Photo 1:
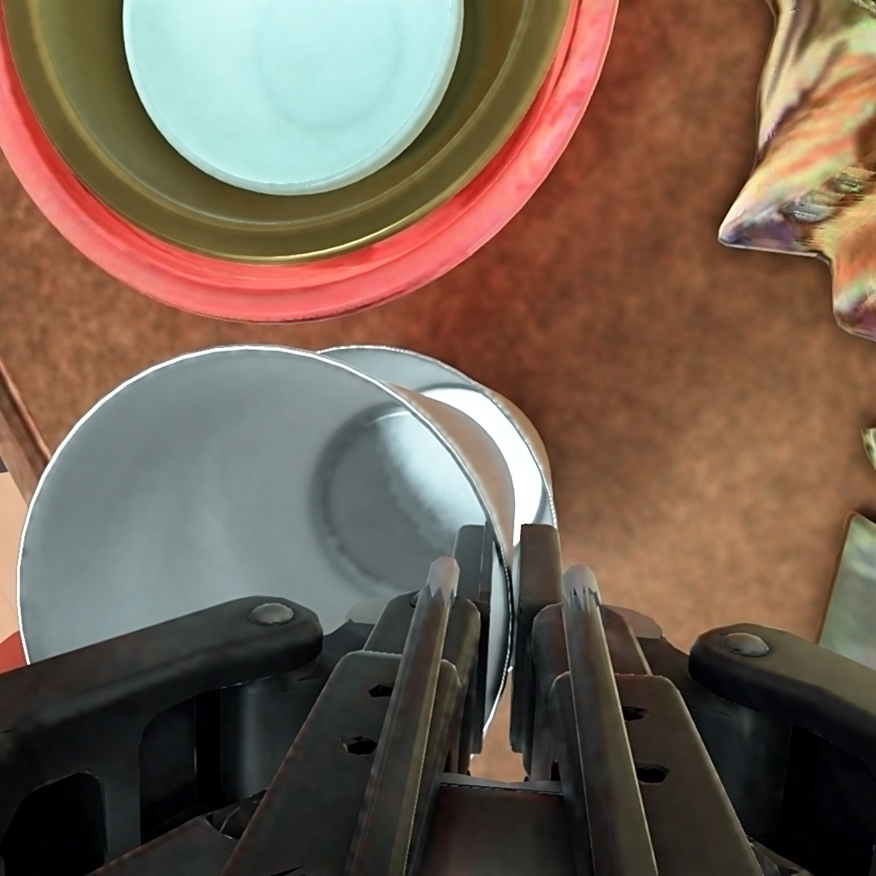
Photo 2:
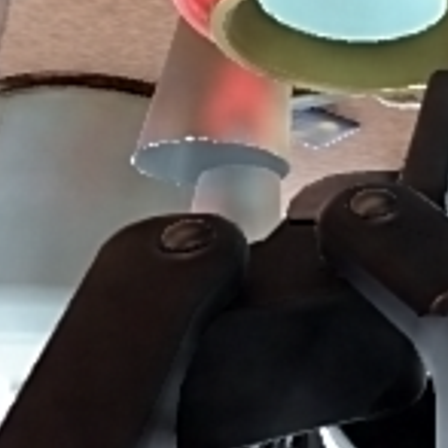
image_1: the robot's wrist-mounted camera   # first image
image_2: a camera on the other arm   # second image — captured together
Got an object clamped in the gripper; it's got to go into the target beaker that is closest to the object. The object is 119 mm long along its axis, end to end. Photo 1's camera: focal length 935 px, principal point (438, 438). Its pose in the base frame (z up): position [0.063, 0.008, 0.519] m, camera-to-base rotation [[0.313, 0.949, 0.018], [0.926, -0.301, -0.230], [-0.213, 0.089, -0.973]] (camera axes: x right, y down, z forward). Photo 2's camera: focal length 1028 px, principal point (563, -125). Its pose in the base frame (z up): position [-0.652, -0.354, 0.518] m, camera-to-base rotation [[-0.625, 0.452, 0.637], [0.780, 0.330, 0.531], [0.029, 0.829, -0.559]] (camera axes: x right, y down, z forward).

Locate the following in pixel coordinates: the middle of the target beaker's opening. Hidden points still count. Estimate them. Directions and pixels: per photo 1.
(363, 539)

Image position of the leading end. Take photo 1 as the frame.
(412, 500)

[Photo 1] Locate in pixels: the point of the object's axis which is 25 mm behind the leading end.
(391, 514)

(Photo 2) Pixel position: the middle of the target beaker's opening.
(212, 165)

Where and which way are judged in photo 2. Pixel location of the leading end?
(240, 175)

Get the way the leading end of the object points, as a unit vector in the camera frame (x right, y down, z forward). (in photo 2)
[-0.07, -0.84, 0.54]

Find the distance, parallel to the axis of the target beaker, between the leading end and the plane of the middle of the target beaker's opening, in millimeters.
6 mm

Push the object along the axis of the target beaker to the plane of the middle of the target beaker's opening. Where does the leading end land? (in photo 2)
(241, 167)

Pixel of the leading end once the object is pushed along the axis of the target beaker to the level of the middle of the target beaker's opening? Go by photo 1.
(416, 497)

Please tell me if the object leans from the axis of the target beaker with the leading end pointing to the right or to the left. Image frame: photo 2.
Left

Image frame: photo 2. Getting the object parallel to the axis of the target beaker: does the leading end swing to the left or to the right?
Right

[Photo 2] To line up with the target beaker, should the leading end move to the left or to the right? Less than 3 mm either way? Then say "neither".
Left

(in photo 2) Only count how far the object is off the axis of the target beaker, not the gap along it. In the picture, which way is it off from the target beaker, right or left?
right

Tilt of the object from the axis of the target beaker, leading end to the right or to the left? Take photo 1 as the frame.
Left

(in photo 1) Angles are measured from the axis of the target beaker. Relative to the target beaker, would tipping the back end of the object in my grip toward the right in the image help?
No

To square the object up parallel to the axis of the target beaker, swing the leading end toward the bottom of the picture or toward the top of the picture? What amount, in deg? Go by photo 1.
1 deg up

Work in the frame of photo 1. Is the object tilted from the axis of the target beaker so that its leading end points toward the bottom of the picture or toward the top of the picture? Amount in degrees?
1 deg down
